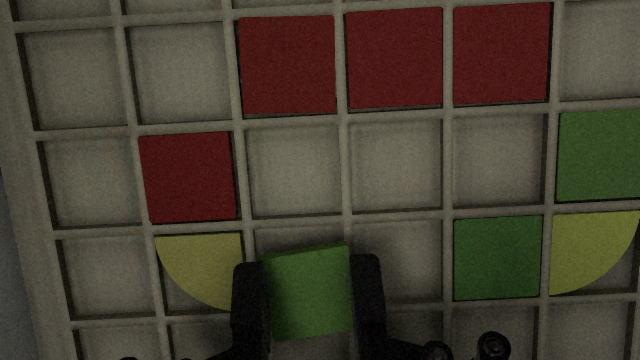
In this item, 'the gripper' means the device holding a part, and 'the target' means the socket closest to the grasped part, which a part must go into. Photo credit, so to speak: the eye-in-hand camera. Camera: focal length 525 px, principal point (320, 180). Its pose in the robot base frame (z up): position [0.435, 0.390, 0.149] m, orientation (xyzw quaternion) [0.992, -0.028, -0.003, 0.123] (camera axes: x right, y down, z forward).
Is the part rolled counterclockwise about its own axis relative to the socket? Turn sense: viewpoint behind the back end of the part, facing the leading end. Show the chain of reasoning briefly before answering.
Across its leading end, its midline runs from (266, 297) to (354, 282)
Matched to the socket, that would run from (265, 292) to (355, 287)
So it's rolled about 7° counterclockwise
Answer: yes

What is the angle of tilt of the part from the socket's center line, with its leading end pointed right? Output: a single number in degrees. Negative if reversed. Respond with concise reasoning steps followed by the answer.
Leading end at (310, 289)
10 mm back along its center line: (309, 306)
If it were straight, that would be at (309, 306)
The difference has a component of 0.4 px right
At about 3.73 px/mm, that's 0.4 / 3.73 = 0.1 mm
Its back end leans asin(0.1 / 10) = 1° that way, so its leading end points left
Answer: -1

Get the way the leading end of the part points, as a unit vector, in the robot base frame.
[-0.01, 0.00, -1.00]

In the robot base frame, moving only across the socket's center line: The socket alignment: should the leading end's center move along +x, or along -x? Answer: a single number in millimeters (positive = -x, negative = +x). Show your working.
Move right ≈ -3.1 mm, along [0.99, -0.12, 0.00]
Move to the far side ≈ -2.9 mm, along [-0.12, -0.99, 0.00]
x: -3.1 × 0.99 + -2.9 × -0.12 = -2.7 mm
Answer: 2.7

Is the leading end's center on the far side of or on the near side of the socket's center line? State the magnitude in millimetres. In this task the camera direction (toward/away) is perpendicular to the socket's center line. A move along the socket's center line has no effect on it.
far side, 2.9 mm

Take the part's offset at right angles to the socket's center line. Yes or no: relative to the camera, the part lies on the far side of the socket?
Yes

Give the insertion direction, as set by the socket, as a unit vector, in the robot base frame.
[0.00, 0.00, -1.00]

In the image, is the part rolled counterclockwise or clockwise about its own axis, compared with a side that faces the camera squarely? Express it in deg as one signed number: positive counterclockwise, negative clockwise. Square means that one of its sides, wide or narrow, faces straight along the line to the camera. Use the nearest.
11

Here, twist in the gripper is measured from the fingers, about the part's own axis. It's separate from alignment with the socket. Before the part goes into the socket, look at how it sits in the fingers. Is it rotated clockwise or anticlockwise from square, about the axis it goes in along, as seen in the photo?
It's rotated anticlockwise from square.

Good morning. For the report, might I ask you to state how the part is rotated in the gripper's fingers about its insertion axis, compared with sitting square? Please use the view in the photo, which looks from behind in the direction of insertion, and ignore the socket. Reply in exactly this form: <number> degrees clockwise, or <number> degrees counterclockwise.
6 degrees counterclockwise

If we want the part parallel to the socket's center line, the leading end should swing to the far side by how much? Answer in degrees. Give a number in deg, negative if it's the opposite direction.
0
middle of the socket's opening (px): (300, 269)
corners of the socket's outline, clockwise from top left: (252, 229), (343, 224), (347, 307), (259, 311)
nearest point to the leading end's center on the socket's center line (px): (299, 279)
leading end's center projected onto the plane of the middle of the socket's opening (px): (310, 278)
